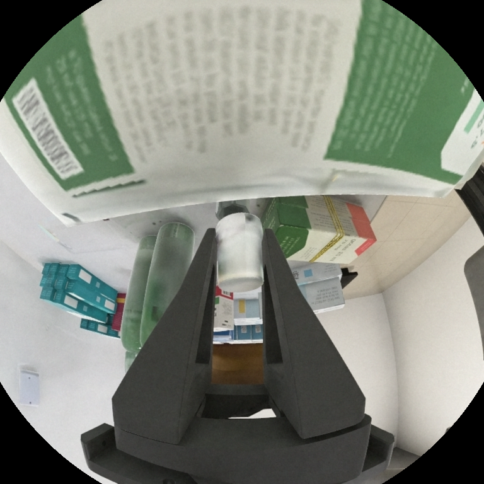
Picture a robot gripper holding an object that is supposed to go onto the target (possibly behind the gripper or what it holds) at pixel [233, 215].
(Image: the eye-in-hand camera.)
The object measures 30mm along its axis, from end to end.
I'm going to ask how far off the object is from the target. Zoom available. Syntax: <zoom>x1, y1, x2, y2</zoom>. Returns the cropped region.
<zoom>180, 190, 310, 320</zoom>
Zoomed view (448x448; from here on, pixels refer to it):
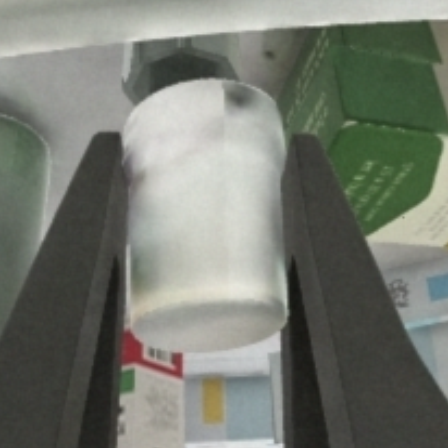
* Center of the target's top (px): (182, 88)
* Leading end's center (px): (201, 127)
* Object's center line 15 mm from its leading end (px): (204, 221)
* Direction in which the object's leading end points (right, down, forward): [-0.03, -0.83, 0.56]
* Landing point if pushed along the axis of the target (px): (200, 88)
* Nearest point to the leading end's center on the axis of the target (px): (182, 126)

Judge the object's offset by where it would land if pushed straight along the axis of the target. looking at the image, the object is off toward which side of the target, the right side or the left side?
the right side

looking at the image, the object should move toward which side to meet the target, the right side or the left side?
the left side

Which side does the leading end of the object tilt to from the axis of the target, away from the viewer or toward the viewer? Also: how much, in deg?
Away, 0.3 deg
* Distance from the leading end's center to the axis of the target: 3 mm
